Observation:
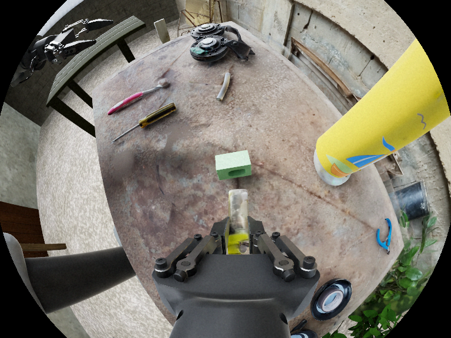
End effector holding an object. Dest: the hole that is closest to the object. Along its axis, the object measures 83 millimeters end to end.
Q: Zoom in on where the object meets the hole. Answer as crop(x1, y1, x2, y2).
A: crop(180, 160, 290, 270)
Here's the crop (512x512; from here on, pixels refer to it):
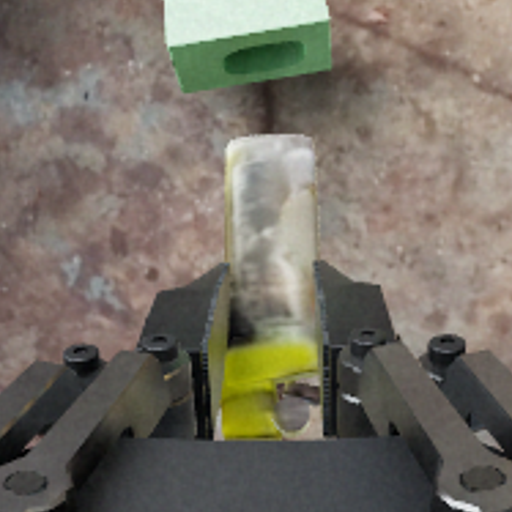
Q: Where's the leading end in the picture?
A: (269, 145)
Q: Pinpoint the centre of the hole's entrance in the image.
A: (264, 58)
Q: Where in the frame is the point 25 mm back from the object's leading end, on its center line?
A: (271, 222)
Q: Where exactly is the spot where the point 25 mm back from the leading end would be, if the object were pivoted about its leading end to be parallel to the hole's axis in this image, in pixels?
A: (281, 225)
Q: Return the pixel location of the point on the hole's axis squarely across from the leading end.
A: (278, 143)
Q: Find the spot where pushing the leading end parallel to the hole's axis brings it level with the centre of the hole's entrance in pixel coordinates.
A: (256, 60)
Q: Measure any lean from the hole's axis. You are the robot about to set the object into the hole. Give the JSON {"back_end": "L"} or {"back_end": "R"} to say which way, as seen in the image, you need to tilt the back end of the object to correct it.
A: {"back_end": "R"}
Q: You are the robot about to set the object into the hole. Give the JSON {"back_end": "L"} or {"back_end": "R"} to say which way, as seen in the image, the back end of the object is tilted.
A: {"back_end": "L"}
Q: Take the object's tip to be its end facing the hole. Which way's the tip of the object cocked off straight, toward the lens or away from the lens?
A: Away
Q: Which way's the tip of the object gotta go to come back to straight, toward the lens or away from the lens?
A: Toward
